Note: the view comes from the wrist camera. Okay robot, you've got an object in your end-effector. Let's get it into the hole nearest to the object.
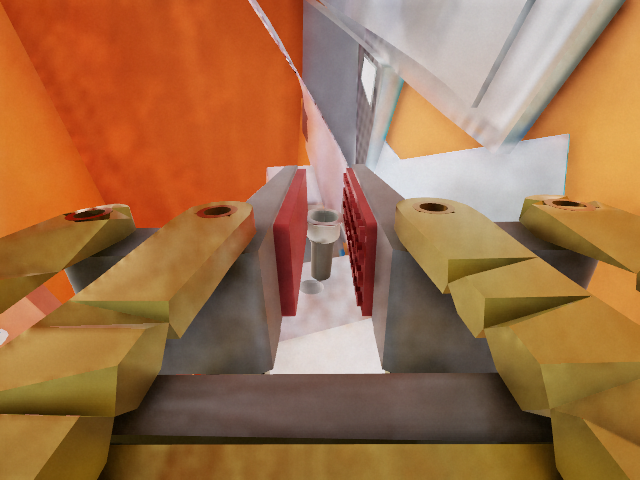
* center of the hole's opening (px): (311, 286)
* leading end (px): (320, 275)
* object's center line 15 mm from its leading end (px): (322, 244)
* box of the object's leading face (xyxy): [310, 269, 330, 281]
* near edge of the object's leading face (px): (320, 281)
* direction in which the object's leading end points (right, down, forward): [-0.05, 0.87, 0.49]
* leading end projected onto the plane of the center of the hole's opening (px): (320, 280)

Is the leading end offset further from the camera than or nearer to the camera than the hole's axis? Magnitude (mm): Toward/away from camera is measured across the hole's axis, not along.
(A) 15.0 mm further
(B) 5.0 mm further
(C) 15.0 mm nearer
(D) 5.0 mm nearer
B

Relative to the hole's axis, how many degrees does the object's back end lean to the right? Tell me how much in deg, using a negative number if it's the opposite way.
+1

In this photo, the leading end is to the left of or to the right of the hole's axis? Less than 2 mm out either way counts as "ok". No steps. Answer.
right

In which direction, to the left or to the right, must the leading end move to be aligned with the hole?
left

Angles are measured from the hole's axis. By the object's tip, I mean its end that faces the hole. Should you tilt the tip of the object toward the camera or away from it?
toward

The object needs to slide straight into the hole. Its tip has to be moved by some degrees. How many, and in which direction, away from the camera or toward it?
3 degrees, toward the camera.
